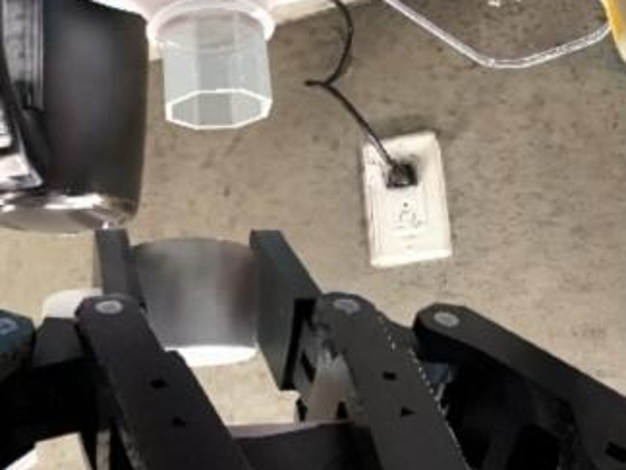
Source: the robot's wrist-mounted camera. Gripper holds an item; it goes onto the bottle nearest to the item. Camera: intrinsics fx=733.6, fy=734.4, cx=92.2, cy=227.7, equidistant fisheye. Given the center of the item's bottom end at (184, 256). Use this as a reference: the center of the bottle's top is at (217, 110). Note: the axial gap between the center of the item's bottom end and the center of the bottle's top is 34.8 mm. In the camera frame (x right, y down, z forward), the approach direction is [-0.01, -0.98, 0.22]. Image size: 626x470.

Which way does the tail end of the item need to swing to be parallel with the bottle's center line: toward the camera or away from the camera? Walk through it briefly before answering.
If it were straight, the item would be seen about 80° from end-on
It's seen about 75° from end-on
Its tail end leans 80 - 75 = 5° toward the camera, so its leading end points away from the camera
Answer: away

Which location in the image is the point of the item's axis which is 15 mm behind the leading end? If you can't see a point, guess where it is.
(186, 320)

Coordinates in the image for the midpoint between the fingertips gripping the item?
(184, 268)

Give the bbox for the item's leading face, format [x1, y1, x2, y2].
[115, 236, 253, 273]

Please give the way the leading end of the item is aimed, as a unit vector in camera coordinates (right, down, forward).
[0.00, -0.95, 0.31]

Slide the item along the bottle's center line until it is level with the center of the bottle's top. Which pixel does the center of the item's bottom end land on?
(179, 116)

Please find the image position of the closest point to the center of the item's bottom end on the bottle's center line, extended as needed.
(225, 253)

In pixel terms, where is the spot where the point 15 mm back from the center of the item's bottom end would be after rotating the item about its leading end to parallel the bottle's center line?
(186, 321)

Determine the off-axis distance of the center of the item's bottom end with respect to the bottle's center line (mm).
9.8 mm
